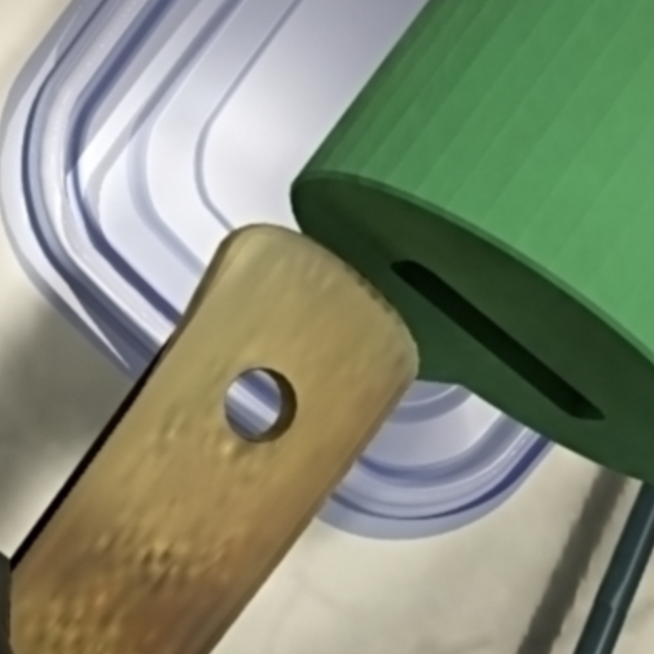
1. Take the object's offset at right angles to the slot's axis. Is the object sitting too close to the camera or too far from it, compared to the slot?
Too close
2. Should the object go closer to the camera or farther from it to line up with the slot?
Farther
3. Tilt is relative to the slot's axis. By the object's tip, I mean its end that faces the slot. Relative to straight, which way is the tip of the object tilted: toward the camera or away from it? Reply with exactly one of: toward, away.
toward
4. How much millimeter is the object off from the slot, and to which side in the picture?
18.9 mm to the left
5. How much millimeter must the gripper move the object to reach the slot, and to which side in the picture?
18.9 mm to the right
